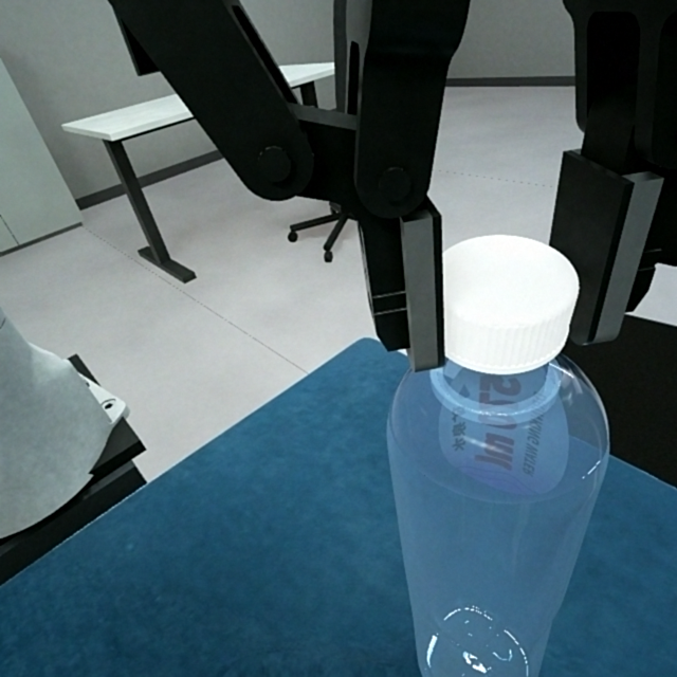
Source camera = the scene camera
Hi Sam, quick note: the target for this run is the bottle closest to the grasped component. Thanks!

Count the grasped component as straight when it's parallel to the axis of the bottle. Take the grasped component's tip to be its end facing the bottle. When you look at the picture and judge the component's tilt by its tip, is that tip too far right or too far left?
The tip is too far left.
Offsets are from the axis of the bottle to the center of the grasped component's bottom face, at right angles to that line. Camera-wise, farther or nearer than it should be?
Farther
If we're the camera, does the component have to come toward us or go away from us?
toward us
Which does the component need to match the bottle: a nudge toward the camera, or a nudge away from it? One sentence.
It needs a nudge toward the camera.
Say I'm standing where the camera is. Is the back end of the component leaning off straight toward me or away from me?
Toward
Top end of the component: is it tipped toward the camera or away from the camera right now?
toward
